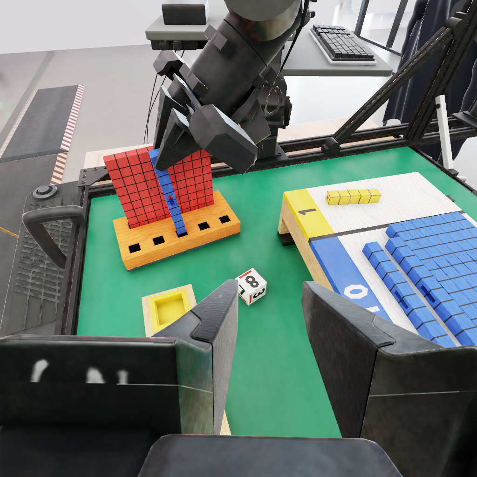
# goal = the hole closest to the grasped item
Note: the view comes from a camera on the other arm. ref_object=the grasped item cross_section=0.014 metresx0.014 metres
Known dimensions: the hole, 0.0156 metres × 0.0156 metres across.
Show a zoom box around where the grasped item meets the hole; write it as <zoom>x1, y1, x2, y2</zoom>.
<zoom>120, 180, 220, 280</zoom>
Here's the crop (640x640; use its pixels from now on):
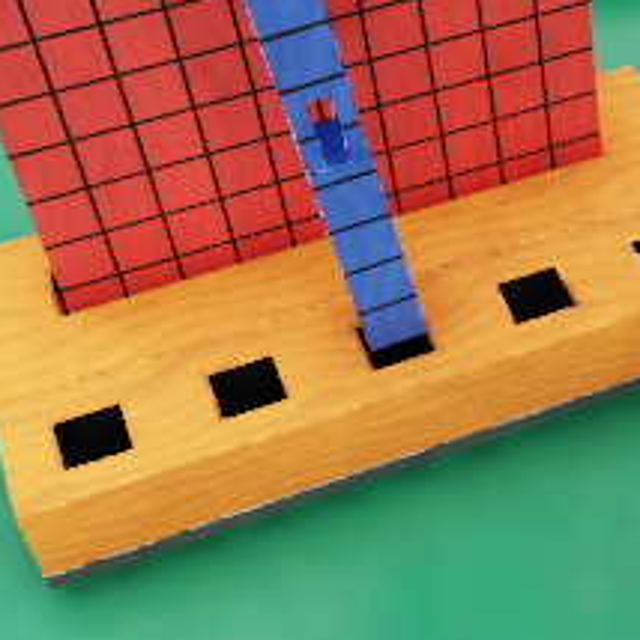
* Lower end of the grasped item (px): [391, 321]
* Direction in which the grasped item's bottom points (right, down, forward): [0.05, 0.60, 0.80]
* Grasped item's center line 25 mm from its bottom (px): [368, 253]
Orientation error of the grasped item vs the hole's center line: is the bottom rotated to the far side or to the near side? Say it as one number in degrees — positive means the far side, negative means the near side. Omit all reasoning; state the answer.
4
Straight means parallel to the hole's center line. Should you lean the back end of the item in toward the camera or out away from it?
away
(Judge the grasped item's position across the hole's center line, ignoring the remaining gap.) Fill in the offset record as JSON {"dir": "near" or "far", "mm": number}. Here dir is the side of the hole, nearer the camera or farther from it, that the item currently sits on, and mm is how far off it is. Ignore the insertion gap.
{"dir": "far", "mm": 2}
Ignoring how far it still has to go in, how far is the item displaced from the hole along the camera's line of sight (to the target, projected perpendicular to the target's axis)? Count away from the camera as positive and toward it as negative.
+2 mm
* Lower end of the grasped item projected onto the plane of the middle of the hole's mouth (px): [393, 331]
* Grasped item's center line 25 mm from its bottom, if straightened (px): [375, 245]
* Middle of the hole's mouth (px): [394, 337]
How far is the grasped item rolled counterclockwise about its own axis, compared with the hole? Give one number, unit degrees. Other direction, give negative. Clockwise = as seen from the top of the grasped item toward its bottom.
-2
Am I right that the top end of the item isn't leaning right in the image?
Yes
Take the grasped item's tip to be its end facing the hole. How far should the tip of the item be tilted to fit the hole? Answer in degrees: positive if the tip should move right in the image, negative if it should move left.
-4°
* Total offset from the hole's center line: 2 mm
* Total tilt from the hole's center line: 6°
